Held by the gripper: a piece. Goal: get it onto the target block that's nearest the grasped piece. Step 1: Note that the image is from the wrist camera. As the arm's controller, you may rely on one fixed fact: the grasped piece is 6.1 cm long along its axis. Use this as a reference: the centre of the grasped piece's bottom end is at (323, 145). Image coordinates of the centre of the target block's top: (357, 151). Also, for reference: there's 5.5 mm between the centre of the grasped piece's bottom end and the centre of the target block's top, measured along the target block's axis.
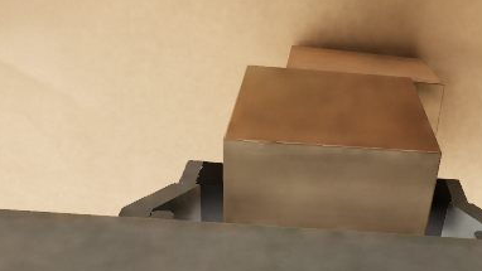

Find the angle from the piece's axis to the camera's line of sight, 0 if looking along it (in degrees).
26.1 deg

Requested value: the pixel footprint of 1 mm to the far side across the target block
2.5

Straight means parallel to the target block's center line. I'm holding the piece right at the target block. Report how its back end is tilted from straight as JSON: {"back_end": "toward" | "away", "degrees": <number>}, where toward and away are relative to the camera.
{"back_end": "away", "degrees": 9.4}

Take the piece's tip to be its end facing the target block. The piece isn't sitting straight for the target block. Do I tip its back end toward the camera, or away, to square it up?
Toward

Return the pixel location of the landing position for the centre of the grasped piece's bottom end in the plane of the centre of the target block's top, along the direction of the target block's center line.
(323, 141)

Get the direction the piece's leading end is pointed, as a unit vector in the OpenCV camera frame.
[-0.06, -0.51, 0.86]

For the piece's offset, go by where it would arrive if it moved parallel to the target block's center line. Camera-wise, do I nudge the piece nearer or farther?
farther

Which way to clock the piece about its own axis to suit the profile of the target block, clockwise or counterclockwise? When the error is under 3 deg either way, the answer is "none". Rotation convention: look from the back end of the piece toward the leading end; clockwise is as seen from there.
none
